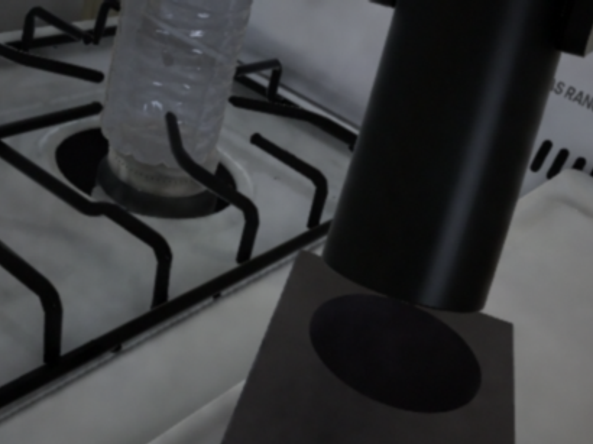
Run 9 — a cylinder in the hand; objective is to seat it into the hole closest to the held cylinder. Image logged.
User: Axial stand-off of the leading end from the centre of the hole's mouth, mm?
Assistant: 15 mm

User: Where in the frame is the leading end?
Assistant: (401, 282)

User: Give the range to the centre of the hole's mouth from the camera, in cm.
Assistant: 22.7 cm

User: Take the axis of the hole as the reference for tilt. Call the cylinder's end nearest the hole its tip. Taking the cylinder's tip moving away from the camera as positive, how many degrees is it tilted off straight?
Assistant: -17°

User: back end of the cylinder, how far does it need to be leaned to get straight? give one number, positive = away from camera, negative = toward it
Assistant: -17°

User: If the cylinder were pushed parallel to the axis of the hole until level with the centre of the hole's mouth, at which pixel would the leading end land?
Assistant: (381, 330)

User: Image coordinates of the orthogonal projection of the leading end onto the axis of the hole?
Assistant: (416, 300)

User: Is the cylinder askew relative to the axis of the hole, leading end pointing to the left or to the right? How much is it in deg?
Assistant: right, 5 deg

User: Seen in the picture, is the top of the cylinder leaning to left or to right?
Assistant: left

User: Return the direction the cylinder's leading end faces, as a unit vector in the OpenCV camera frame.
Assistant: [-0.27, 0.93, 0.24]

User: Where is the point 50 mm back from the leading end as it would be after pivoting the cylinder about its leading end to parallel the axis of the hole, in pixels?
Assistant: (479, 94)

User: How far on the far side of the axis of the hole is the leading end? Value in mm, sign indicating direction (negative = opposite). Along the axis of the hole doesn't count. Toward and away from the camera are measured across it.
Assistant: 5

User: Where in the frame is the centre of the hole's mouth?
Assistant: (396, 349)
